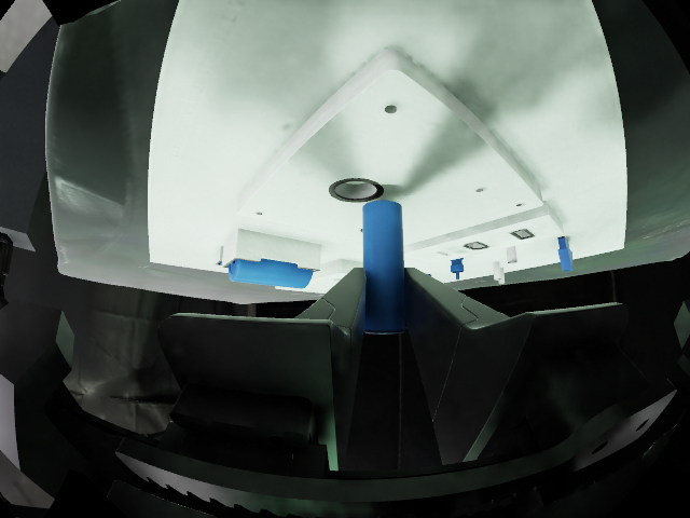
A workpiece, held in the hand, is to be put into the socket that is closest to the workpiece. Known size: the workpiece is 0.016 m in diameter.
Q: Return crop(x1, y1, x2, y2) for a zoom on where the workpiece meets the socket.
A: crop(240, 170, 460, 390)
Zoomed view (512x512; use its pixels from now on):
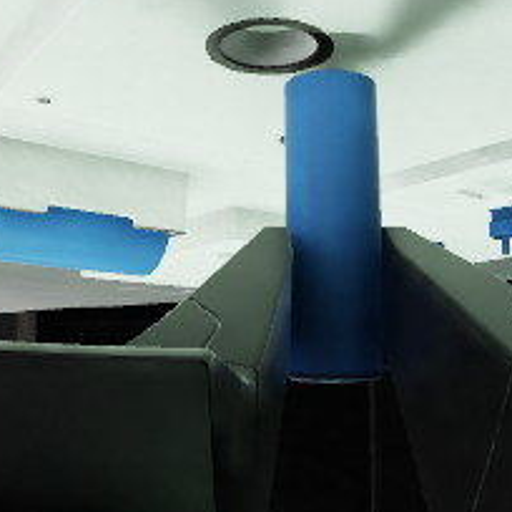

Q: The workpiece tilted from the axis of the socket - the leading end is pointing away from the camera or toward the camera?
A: toward

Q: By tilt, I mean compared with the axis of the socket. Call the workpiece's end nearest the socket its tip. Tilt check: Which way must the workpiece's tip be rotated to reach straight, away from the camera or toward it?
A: The tip must be rotated 4.8° away from the camera.

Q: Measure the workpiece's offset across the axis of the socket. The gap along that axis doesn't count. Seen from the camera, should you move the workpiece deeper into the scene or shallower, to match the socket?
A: Shallower

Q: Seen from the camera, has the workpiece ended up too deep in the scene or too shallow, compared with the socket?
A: Too deep

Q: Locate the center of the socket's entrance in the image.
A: (268, 48)

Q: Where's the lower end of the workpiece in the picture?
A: (329, 84)

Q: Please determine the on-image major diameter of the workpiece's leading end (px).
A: 92

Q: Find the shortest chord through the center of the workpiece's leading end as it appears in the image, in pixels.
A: 30

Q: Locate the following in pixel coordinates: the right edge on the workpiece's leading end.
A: (375, 83)

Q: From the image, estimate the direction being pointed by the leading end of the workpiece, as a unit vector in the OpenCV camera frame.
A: [0.00, -0.99, 0.15]

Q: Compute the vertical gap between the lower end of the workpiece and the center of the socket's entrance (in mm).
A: 6.1

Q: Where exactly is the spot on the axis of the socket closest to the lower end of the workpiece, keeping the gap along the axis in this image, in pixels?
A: (268, 81)

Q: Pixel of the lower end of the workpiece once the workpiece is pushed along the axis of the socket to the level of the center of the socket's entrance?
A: (328, 52)

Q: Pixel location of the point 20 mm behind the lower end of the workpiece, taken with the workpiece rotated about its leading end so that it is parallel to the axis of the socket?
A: (334, 197)
